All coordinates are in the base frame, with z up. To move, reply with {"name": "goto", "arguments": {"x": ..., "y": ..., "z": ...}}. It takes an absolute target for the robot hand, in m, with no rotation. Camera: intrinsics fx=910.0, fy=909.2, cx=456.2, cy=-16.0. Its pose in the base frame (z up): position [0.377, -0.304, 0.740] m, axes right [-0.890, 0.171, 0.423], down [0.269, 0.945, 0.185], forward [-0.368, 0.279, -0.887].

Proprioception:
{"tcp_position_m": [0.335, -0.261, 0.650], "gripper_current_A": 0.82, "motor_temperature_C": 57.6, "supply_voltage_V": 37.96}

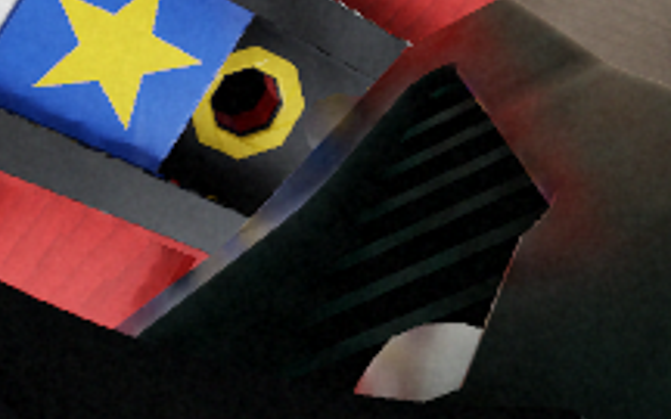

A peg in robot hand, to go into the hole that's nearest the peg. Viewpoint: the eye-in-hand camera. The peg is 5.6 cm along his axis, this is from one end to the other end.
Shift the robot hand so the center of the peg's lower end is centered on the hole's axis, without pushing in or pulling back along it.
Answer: {"name": "goto", "arguments": {"x": 0.344, "y": -0.264, "z": 0.650}}
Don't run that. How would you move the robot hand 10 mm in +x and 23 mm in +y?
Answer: {"name": "goto", "arguments": {"x": 0.345, "y": -0.238, "z": 0.650}}
